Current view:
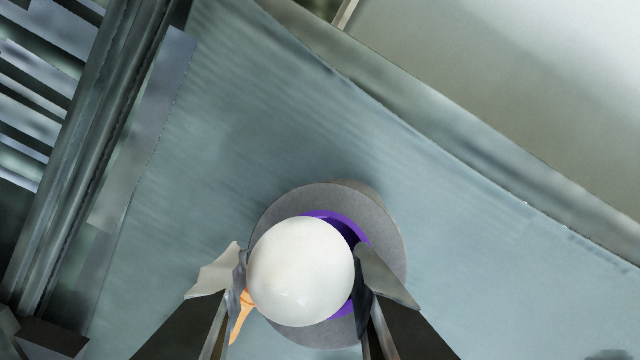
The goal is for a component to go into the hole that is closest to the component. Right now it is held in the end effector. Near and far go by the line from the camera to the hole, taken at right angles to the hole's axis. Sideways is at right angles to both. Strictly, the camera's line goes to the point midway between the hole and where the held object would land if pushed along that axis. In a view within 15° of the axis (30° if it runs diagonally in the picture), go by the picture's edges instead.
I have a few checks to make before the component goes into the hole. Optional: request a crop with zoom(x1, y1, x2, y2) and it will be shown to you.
zoom(240, 180, 410, 350)
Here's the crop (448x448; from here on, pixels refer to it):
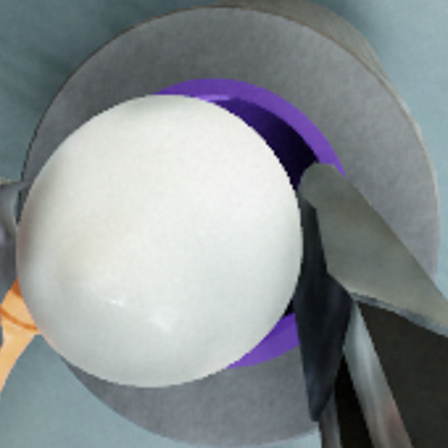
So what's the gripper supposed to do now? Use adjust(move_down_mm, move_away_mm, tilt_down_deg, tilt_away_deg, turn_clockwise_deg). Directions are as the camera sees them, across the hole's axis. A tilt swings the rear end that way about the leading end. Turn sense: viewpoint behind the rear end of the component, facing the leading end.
adjust(1.1, -2.1, -3, -1, 0)
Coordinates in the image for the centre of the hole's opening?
x=214, y=219
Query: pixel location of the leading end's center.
x=171, y=229
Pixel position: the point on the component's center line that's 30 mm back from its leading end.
x=95, y=274
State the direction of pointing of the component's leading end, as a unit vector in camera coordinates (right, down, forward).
[0.24, 0.08, 0.97]
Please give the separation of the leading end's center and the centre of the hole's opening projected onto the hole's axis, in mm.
16.4 mm
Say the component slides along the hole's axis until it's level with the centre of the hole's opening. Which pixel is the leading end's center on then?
x=200, y=218
